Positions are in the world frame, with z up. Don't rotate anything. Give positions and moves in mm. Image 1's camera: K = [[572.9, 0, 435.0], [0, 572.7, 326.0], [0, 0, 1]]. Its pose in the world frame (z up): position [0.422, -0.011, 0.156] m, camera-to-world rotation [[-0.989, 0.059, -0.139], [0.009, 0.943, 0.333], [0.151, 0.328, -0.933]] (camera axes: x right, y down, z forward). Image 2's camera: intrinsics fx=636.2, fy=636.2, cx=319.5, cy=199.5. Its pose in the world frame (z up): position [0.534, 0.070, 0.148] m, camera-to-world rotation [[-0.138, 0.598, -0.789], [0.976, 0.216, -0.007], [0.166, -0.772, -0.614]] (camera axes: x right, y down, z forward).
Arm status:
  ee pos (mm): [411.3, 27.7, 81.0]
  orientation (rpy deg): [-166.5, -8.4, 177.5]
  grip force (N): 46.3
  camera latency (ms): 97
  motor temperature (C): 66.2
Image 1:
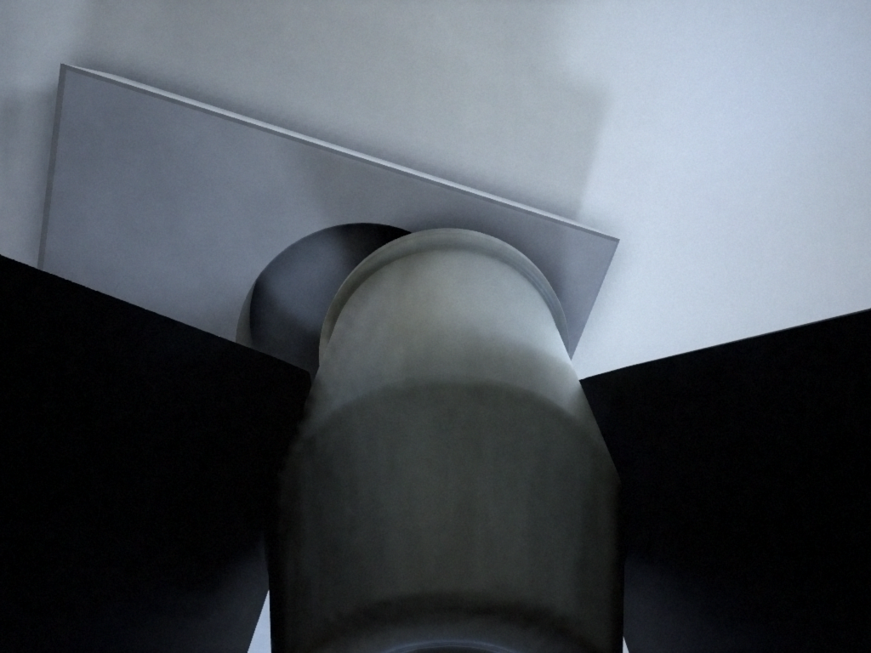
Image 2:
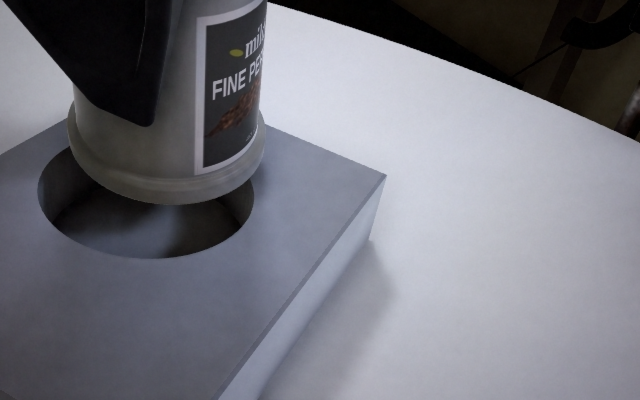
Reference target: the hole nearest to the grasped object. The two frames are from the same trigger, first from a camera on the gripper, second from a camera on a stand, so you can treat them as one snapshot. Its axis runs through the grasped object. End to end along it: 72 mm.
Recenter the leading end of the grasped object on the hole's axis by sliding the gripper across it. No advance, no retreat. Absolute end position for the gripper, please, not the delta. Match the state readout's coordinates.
[426.3, 28.1, 81.0]
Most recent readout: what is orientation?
[-166.5, -8.4, 177.5]
